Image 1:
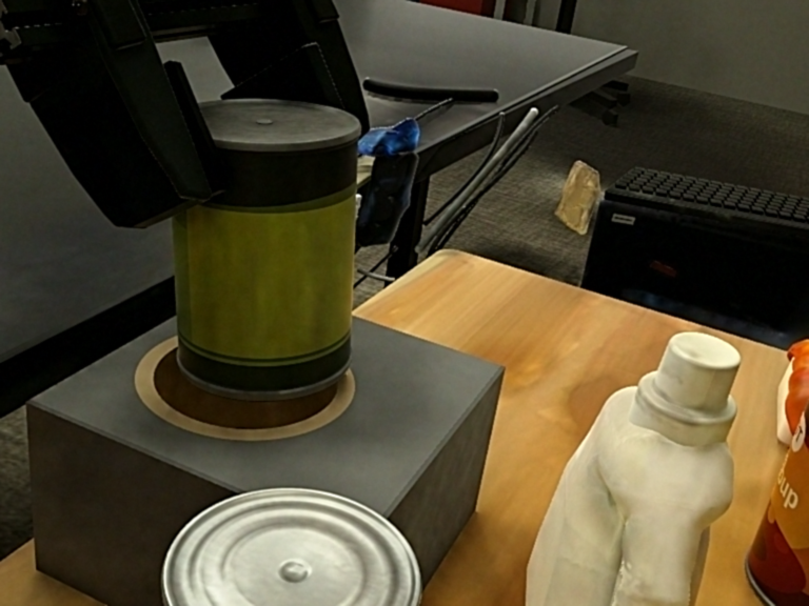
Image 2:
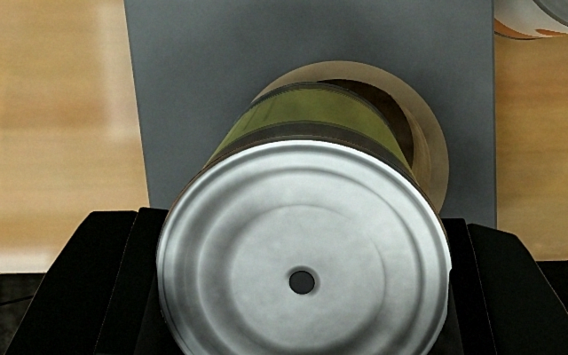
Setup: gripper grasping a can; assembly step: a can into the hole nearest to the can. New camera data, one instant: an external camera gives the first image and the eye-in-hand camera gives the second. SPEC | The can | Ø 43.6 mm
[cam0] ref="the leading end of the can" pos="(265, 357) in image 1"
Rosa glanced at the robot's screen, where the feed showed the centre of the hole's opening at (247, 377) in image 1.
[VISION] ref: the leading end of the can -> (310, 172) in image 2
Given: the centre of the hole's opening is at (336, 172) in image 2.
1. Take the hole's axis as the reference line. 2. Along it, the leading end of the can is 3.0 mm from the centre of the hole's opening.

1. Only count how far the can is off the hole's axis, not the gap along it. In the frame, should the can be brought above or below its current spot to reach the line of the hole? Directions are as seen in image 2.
Below

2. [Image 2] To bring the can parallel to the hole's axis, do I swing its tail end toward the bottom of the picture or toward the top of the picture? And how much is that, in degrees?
up, 5°

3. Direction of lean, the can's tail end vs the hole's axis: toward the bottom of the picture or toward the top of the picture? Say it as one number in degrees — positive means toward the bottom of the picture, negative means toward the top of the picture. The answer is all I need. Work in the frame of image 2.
5
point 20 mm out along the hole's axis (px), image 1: (252, 305)
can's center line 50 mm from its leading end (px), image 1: (264, 165)
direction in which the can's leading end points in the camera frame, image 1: [-0.06, 0.91, 0.41]
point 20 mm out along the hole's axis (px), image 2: (337, 190)
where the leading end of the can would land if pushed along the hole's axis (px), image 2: (311, 169)
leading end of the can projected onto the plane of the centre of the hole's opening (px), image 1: (265, 368)

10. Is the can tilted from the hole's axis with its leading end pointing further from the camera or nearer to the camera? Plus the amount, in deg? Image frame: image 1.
nearer, 2°

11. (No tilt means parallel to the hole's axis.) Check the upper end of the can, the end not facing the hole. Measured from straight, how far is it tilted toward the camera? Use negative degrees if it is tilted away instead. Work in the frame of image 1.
-2°
